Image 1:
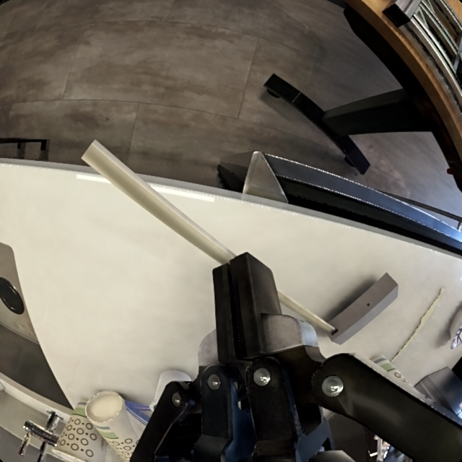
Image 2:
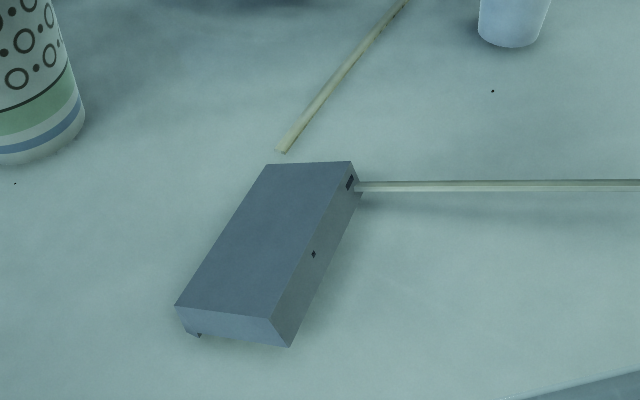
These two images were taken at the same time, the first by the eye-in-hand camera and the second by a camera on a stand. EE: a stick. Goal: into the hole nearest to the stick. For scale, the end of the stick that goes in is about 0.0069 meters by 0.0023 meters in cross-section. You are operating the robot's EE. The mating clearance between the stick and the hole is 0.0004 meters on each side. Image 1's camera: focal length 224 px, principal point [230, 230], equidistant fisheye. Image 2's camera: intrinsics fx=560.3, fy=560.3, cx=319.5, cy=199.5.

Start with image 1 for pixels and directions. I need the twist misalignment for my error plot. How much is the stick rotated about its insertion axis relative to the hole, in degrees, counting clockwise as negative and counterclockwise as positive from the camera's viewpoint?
-21°

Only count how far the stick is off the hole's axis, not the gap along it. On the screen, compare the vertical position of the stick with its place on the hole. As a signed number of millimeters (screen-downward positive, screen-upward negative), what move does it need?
+2.9 mm

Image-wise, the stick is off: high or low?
High

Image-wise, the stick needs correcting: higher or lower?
Lower

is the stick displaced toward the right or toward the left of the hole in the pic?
toward the left

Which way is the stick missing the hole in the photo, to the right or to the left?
It's missing it to the left.

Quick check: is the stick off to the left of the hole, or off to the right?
It's off to the left.
